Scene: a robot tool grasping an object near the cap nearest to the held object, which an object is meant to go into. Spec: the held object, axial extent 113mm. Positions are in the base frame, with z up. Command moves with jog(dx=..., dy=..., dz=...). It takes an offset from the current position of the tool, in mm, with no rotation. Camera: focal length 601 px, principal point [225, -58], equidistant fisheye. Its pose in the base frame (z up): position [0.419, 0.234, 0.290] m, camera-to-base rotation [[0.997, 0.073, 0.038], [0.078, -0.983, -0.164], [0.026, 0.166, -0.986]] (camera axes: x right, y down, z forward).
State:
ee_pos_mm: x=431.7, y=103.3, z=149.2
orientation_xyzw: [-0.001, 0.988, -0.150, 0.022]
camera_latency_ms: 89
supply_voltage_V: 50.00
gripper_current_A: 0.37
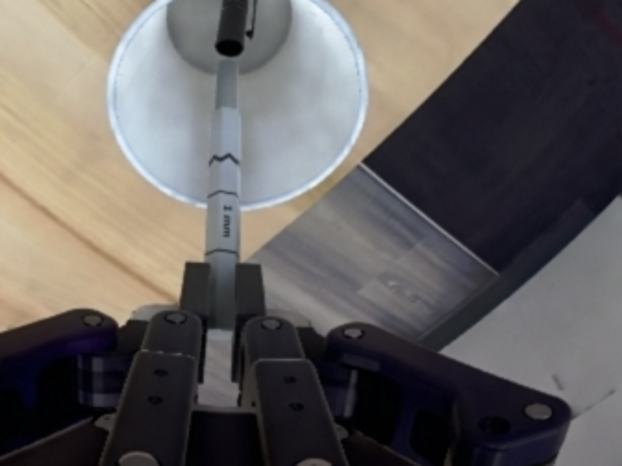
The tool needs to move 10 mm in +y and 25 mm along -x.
jog(dx=-25.0, dy=10.0, dz=0.0)

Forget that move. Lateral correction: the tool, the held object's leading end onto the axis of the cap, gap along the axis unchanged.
jog(dx=-0.3, dy=1.8, dz=1.1)

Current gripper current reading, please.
0.37 A
